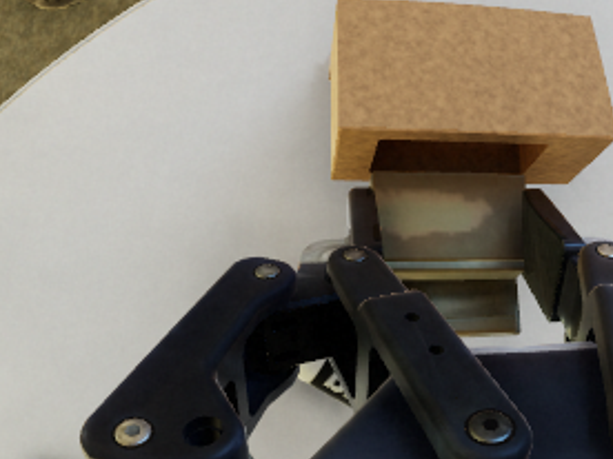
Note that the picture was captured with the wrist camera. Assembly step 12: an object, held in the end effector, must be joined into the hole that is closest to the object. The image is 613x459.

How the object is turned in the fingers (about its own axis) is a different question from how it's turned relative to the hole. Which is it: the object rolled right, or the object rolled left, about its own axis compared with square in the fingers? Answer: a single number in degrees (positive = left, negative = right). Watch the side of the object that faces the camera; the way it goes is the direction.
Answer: -1
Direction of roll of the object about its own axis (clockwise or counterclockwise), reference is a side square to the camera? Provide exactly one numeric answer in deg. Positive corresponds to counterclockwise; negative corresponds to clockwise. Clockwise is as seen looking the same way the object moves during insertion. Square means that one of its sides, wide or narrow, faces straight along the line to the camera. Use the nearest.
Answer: -13
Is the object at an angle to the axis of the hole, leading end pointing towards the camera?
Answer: No
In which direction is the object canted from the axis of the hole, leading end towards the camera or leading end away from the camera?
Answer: Away
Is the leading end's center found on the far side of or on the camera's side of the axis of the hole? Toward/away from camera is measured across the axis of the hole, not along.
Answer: Far side
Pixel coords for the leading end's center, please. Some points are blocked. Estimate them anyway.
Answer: [443, 184]
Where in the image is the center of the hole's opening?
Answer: [457, 159]
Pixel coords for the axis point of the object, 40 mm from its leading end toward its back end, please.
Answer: [452, 324]
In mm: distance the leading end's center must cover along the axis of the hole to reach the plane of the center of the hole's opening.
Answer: 3 mm
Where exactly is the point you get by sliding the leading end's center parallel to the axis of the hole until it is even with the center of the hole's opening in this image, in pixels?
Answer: [442, 172]
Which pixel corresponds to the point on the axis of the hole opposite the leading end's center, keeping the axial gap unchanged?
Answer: [458, 170]
